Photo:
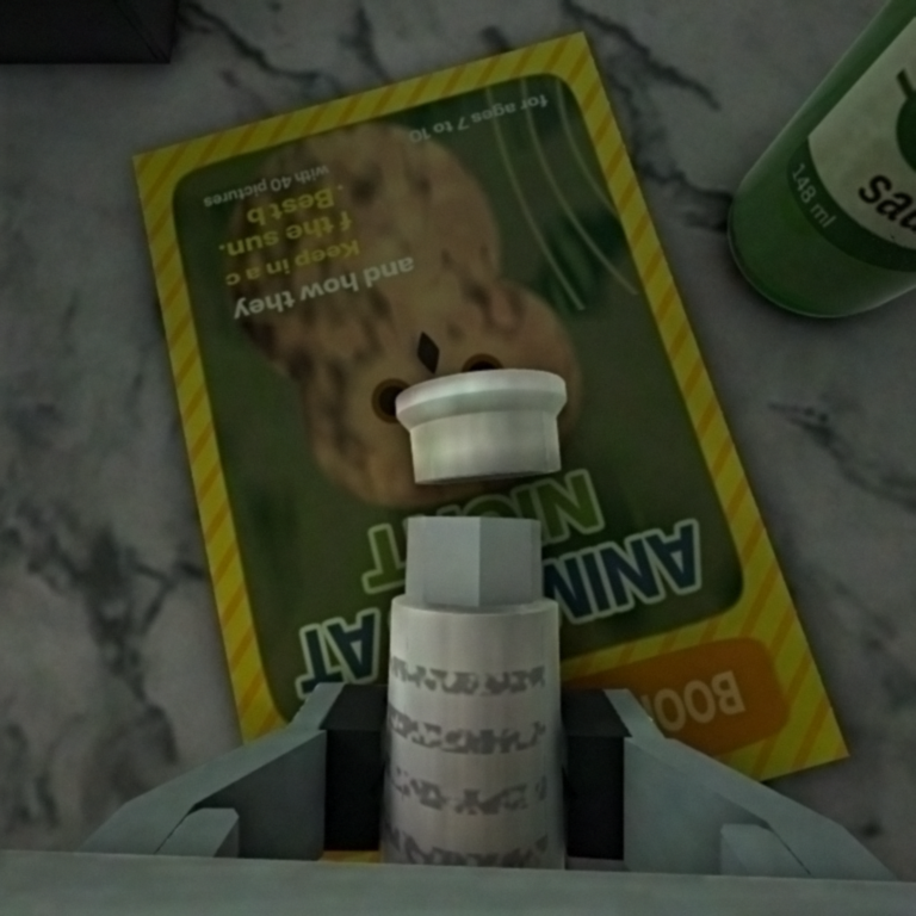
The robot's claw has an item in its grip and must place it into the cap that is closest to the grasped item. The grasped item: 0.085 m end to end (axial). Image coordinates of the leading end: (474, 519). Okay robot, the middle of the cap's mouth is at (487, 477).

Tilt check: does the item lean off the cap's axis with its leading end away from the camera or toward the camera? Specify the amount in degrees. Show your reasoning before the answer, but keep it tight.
Leading end at (474, 519)
50 mm back along its center line: (471, 833)
If it were straight, that would be at (502, 813)
The difference has a component of 21.3 px toward the camera
At about 4.63 px/mm, that's 21.3 / 4.63 = 4.6 mm
Its rear end leans asin(4.6 / 50) = 5° that way, so its leading end points away from the camera
=> Away, 5°
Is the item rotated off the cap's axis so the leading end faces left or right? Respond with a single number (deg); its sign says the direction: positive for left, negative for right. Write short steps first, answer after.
Leading end at (474, 519)
50 mm back along its center line: (471, 833)
If it were straight, that would be at (502, 813)
The difference has a component of 30.9 px left
At about 6.04 px/mm, that's 30.9 / 6.04 = 5.1 mm
Its rear end leans asin(5.1 / 50) = 6° that way, so its leading end points right
=> -6
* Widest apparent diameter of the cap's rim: 127 px
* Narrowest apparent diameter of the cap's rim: 5 px
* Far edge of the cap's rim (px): (486, 479)
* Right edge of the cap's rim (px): (551, 471)
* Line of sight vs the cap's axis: 88°
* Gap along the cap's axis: 7.6 mm
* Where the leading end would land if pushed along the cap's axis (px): (470, 477)
